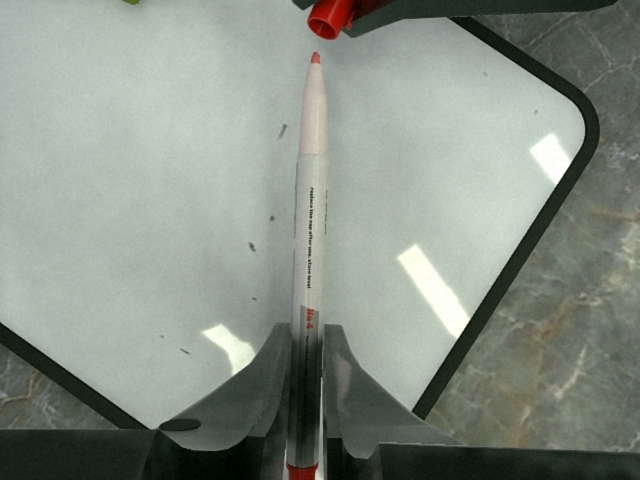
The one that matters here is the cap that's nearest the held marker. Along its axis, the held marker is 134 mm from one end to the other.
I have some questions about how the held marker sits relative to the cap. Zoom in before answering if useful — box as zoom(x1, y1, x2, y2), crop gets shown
zoom(220, 0, 380, 160)
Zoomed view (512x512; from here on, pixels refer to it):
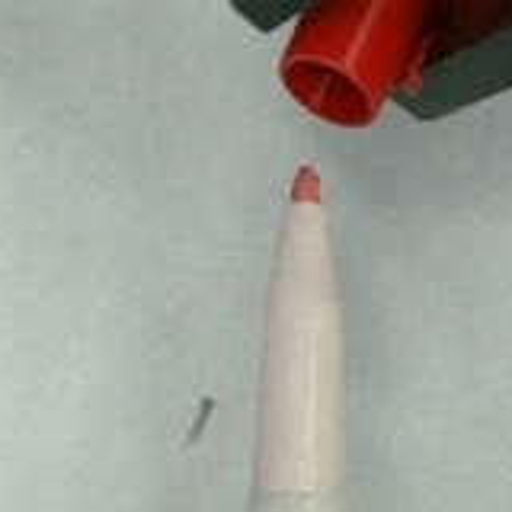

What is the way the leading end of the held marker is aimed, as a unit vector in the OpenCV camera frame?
[0.03, -1.00, 0.01]

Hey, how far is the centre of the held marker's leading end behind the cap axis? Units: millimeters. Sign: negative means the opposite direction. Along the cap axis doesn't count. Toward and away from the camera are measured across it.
+4

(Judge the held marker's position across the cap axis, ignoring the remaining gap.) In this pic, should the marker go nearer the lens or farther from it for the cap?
Nearer

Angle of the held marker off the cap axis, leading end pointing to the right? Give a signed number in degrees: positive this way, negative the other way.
-22.5

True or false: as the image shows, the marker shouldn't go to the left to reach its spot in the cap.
False

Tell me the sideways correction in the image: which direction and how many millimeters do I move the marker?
Left, 1 mm

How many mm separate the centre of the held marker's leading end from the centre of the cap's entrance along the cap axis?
6 mm

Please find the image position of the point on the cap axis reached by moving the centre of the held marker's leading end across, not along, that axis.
(303, 144)

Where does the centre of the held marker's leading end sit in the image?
(307, 167)

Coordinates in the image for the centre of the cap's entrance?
(327, 92)

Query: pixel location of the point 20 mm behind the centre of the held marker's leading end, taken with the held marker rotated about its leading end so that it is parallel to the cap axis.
(222, 349)

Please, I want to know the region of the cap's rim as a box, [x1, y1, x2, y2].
[284, 60, 370, 123]

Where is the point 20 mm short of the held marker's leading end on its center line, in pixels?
(300, 372)

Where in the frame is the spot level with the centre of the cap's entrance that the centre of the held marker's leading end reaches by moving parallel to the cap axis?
(330, 116)

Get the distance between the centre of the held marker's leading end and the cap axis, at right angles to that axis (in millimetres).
4
